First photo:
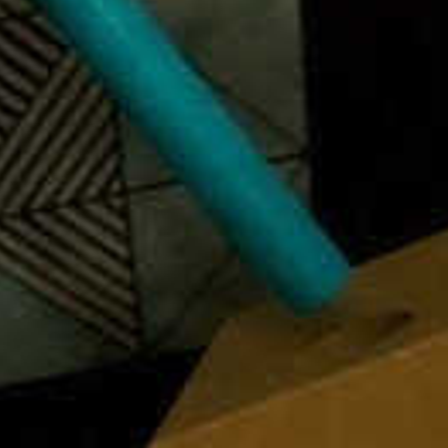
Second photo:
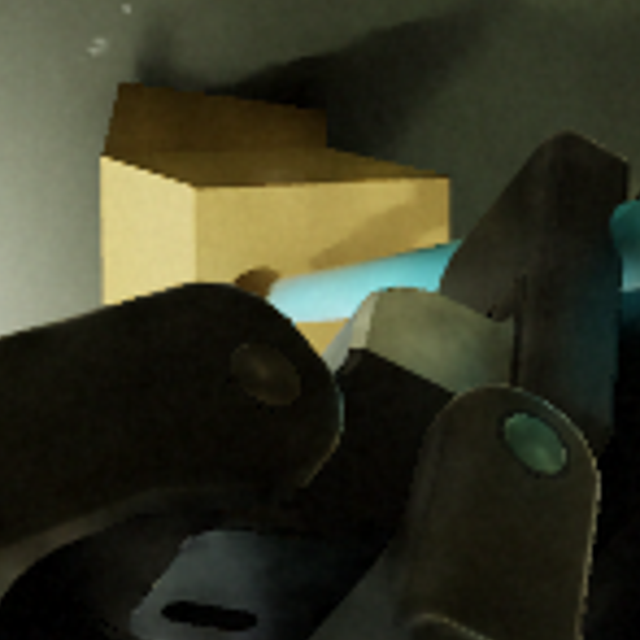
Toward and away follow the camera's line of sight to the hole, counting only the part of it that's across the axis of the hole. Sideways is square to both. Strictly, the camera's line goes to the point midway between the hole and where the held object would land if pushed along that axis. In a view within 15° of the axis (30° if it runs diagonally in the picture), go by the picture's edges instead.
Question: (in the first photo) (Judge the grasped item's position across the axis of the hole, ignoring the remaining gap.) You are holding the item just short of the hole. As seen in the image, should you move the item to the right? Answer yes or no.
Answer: Yes
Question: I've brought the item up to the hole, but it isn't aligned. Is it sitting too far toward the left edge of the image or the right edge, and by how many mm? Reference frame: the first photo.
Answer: The left edge, 1 mm
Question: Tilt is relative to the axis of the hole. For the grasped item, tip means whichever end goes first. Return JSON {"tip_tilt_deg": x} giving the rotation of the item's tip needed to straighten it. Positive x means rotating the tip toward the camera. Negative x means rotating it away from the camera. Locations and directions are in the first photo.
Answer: {"tip_tilt_deg": 6}
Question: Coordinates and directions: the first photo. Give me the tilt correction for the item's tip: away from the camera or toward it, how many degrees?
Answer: Toward the camera, 6°
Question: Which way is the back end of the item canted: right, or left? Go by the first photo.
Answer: It's canted left.
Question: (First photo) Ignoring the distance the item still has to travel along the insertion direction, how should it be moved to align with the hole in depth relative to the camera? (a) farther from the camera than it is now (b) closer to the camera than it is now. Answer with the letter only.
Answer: b
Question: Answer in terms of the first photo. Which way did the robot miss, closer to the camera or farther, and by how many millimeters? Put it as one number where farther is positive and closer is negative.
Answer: +3 mm
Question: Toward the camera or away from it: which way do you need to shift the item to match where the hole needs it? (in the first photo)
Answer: Toward
